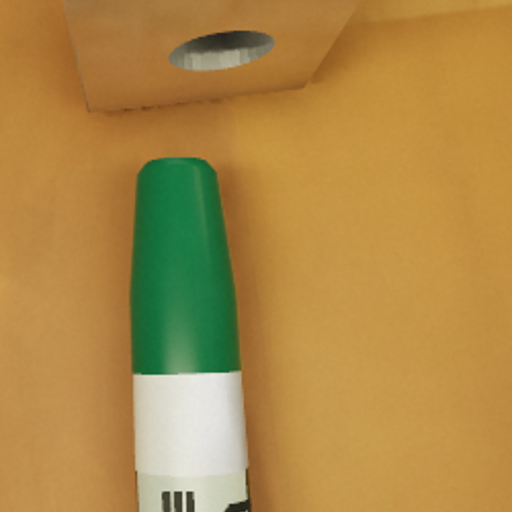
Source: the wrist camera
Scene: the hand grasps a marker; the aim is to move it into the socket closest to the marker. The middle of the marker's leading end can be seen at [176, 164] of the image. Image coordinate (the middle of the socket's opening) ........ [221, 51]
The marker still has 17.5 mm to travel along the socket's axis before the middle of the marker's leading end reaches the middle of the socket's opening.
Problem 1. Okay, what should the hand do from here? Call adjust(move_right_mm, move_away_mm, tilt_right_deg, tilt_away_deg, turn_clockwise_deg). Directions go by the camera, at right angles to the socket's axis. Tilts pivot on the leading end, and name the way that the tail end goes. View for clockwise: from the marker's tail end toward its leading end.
adjust(10.5, -4.2, 6, 0, 0)
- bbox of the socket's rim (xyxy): [168, 30, 275, 70]
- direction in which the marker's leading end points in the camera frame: [-0.03, -0.96, 0.28]
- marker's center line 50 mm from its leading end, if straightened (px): [219, 478]
